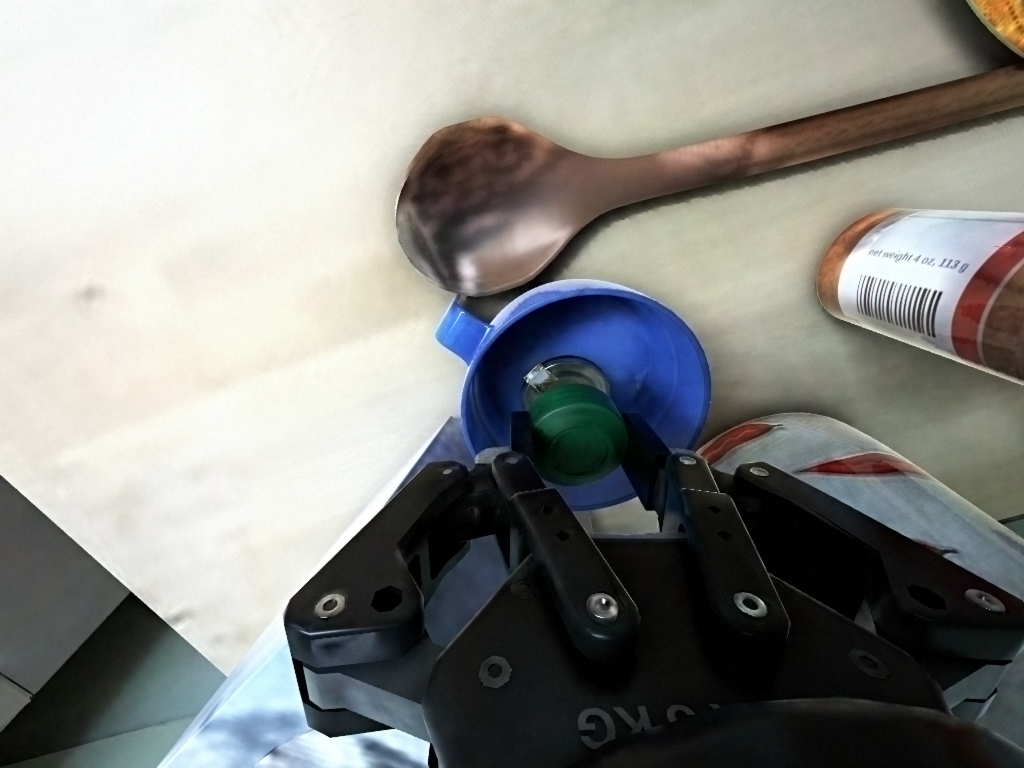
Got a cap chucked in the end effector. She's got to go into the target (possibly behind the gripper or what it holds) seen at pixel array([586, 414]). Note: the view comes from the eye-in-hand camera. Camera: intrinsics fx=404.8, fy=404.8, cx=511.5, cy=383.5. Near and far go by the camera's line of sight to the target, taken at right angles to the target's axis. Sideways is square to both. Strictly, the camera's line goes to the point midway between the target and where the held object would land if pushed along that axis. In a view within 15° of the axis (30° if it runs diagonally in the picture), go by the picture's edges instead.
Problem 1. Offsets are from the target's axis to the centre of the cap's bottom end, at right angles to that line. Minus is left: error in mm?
-7.7 mm
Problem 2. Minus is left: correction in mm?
7.7 mm
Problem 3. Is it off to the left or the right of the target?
left
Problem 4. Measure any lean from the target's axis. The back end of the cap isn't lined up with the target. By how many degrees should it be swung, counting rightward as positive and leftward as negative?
+2°
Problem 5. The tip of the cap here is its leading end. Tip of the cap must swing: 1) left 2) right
1
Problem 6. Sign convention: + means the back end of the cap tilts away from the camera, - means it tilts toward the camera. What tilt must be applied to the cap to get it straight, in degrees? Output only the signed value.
-4
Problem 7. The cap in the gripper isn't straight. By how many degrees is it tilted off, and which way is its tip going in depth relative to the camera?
4°, tip toward the camera
